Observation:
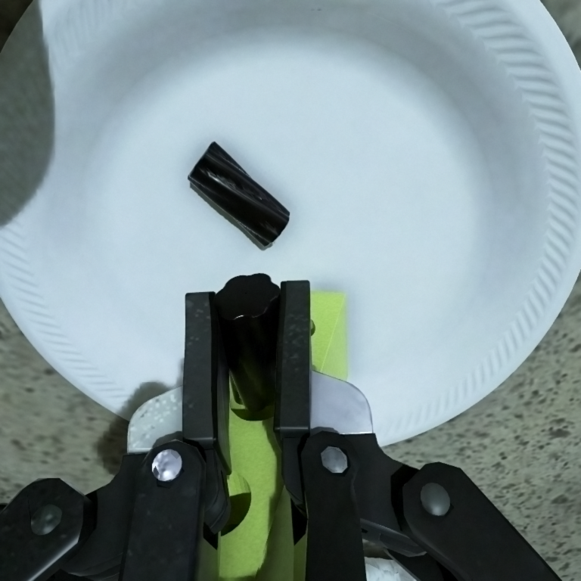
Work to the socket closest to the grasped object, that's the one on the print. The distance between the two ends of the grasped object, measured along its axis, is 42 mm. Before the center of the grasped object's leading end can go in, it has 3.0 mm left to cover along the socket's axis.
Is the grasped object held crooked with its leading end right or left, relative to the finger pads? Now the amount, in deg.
2° right

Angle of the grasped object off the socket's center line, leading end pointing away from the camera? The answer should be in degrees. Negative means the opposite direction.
+13

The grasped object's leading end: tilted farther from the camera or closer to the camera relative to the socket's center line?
Farther
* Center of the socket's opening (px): (259, 397)
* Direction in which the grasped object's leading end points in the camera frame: [0.05, 0.71, 0.70]
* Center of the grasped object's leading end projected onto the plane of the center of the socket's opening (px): (261, 397)
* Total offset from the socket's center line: 0 mm
